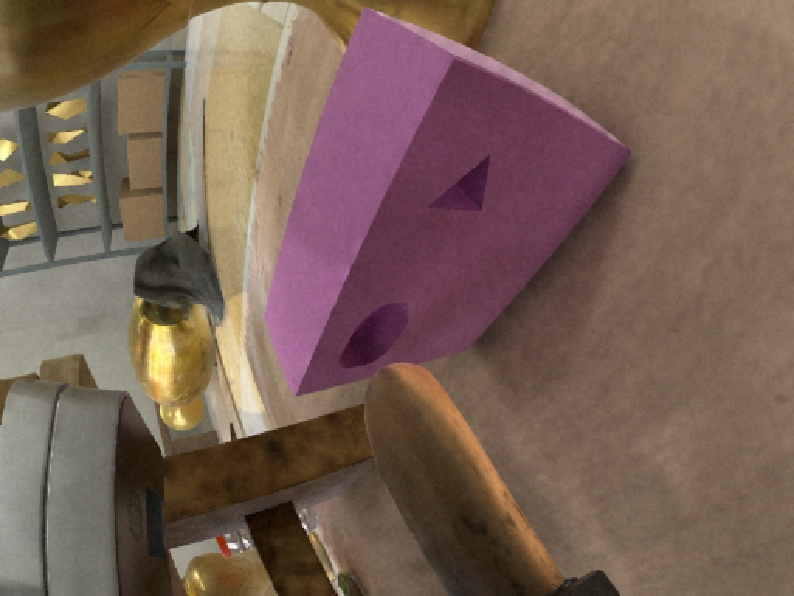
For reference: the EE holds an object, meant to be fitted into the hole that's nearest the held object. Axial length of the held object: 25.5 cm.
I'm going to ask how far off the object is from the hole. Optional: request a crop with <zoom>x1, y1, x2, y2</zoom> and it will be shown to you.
<zoom>170, 116, 650, 596</zoom>
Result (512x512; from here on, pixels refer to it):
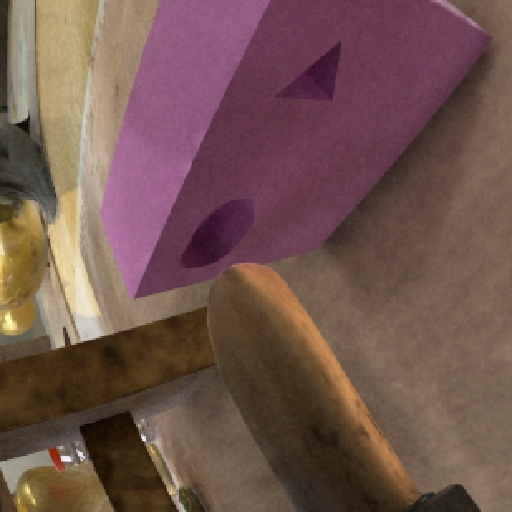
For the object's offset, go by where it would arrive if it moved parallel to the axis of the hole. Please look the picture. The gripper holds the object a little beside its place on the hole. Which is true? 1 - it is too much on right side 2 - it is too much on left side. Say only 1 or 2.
2
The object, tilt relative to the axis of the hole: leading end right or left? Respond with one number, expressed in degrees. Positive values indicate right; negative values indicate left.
-0.7
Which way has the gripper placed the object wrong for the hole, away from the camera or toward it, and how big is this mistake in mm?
Away from the camera, 2.0 mm.
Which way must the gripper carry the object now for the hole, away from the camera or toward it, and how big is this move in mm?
Toward the camera, 2.0 mm.
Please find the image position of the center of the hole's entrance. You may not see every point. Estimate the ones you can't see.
(219, 236)
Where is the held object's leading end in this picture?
(226, 271)
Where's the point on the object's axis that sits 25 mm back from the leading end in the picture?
(271, 352)
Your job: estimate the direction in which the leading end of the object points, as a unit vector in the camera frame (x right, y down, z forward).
[-0.46, -0.75, 0.47]
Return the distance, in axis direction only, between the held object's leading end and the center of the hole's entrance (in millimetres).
9.1
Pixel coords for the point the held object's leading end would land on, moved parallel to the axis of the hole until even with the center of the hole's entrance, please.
(211, 243)
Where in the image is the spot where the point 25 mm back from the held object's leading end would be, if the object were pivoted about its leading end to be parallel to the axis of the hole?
(270, 352)
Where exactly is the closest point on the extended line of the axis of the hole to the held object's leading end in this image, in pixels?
(234, 264)
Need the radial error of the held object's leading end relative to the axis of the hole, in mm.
3.4
